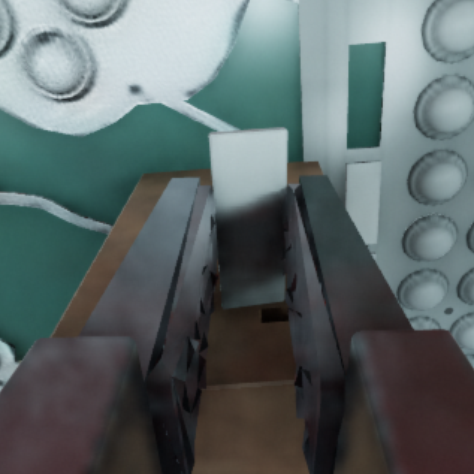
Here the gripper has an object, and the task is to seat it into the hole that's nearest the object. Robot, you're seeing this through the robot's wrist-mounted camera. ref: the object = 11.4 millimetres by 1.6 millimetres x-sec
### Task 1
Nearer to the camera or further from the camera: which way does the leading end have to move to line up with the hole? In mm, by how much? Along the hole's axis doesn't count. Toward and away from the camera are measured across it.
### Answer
nearer, 3.1 mm

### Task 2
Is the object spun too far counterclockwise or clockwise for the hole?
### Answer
Counterclockwise

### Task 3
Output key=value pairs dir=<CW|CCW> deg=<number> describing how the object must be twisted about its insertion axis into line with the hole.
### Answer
dir=CW deg=9.0

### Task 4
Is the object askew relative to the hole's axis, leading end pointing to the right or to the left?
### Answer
left

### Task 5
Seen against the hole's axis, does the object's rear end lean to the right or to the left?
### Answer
right

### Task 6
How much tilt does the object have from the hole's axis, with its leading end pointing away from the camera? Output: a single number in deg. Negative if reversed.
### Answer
1.3

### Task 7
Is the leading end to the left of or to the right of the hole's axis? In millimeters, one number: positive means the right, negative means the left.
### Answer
-7.7

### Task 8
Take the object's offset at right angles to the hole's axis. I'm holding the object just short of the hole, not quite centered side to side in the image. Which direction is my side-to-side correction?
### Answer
Rightward.

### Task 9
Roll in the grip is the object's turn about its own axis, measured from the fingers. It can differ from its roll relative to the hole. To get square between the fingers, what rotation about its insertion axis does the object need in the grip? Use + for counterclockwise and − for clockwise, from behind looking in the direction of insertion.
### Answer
-9.7°

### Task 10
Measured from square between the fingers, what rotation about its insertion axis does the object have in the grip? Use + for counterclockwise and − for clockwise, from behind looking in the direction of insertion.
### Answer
9.7°
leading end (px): (253, 303)
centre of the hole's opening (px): (297, 313)
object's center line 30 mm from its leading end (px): (248, 144)
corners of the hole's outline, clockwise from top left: (258, 309), (334, 303), (338, 317), (259, 323)
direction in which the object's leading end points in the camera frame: [0.01, 0.87, 0.50]
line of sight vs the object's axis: 49.8°
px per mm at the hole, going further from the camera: 3.8

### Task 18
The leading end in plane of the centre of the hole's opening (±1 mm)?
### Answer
yes
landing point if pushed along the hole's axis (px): (253, 304)
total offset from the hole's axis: 8.3 mm
